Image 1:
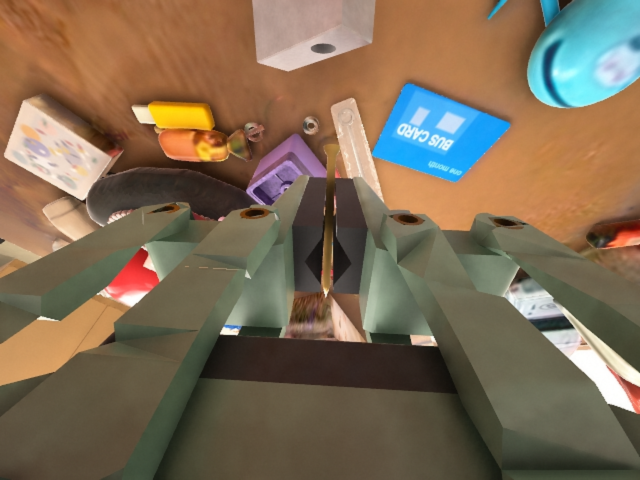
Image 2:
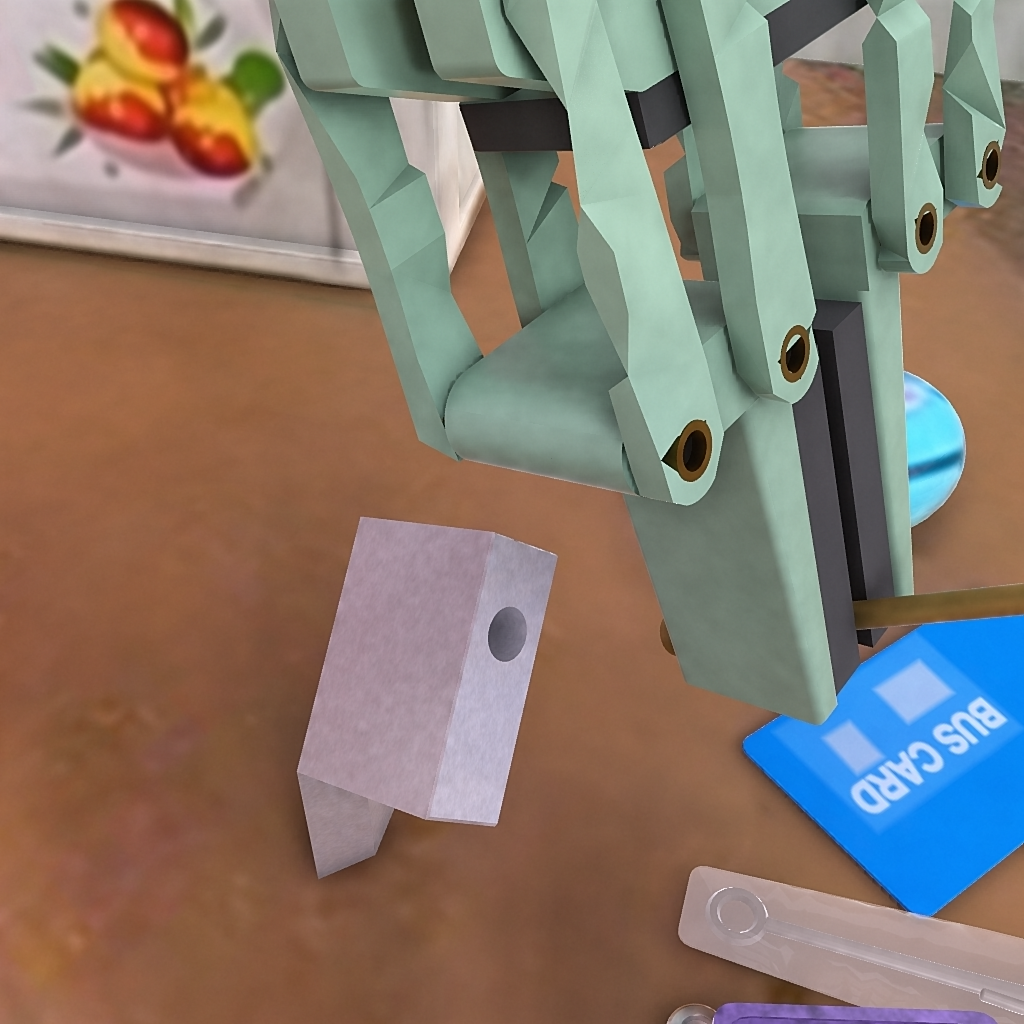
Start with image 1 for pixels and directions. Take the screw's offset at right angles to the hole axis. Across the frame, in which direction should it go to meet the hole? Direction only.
left

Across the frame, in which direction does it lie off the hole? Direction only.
right

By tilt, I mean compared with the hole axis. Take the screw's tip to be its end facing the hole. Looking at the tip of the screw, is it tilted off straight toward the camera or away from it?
Away

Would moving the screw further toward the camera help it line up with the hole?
No

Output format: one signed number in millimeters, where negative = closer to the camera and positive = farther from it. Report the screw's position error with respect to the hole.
-3
